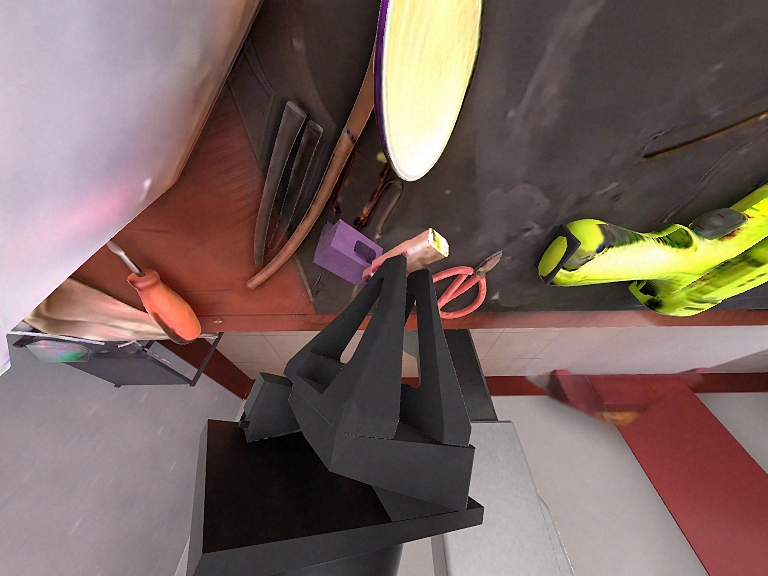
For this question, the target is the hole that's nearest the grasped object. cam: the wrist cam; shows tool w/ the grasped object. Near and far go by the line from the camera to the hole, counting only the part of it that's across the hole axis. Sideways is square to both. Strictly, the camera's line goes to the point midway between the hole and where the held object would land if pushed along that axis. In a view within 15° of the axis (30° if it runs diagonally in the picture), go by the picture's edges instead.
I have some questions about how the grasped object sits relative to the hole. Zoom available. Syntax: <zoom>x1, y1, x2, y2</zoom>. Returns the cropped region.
<zoom>330, 210, 460, 340</zoom>
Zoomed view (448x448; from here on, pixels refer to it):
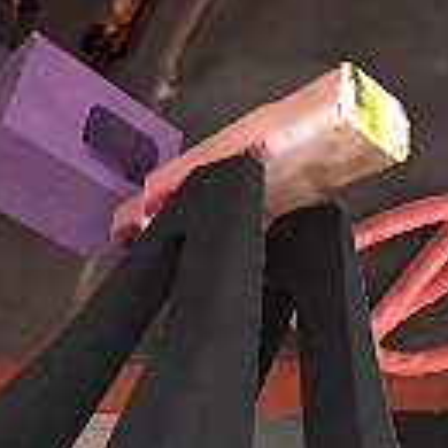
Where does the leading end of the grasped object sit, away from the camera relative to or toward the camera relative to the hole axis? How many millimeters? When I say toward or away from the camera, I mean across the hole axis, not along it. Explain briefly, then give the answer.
Leading end at (135, 234), hole at (121, 147)
Gap along the axis ≈ 1.6 mm
Pushed straight in, it lands at (130, 236)
Its miss has a component of 40.6 px toward the camera
Scale that way ≈ 3.58 px/mm
Offset = 40.6 / 3.58 = 11.3 mm
Answer: Toward, 11.3 mm
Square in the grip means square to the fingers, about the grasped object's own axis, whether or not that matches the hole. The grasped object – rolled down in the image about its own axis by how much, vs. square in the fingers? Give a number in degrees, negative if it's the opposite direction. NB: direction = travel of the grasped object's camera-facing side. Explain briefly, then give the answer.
Across its leading end, its midline runs from (112, 222) to (156, 245)
Square in the fingers, that would run from (112, 221) to (156, 246)
So it's rolled about 1° down in the image
Answer: 1
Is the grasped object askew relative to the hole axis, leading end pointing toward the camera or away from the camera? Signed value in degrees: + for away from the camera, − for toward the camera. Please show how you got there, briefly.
If it were straight, the grasped object would be seen about 42° from end-on
It's seen about 41° from end-on
Its rear end leans 42 - 41 = 1° toward the camera, so its leading end points away from the camera
Answer: 1
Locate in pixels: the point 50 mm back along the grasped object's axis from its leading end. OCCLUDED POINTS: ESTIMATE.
(327, 133)
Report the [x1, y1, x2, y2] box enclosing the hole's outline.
[77, 99, 161, 194]
